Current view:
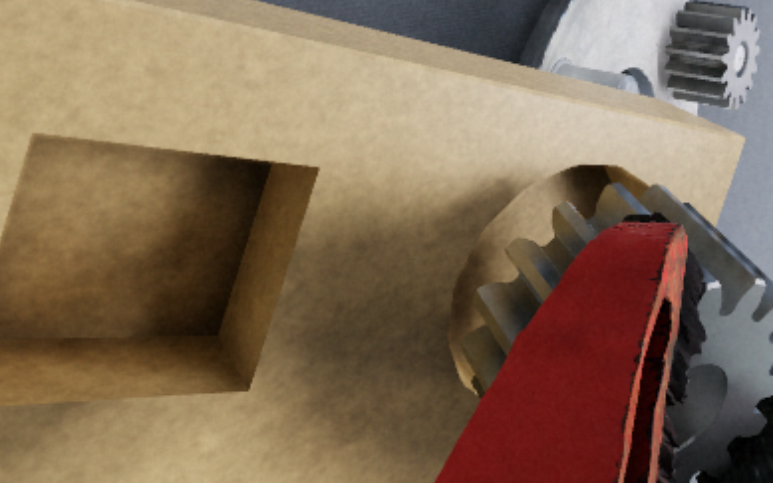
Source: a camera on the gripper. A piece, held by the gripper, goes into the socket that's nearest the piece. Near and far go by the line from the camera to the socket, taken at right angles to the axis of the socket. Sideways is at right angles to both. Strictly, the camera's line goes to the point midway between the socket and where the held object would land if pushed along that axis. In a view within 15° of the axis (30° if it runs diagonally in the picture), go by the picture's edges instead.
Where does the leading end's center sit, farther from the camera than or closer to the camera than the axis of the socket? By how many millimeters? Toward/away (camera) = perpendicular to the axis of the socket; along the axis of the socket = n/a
4.1 mm closer
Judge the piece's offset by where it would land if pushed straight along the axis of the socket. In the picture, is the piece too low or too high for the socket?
It's too high in the picture.
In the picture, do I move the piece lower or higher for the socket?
Move it lower in the picture.
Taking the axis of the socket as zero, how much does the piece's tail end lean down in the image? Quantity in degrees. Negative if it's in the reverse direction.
+10.6
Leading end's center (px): (590, 298)
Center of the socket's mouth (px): (568, 287)
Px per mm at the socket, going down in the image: 6.2
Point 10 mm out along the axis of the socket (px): (603, 315)
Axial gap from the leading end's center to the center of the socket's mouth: 9.3 mm
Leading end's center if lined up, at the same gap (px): (601, 313)
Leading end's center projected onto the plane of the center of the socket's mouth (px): (557, 272)
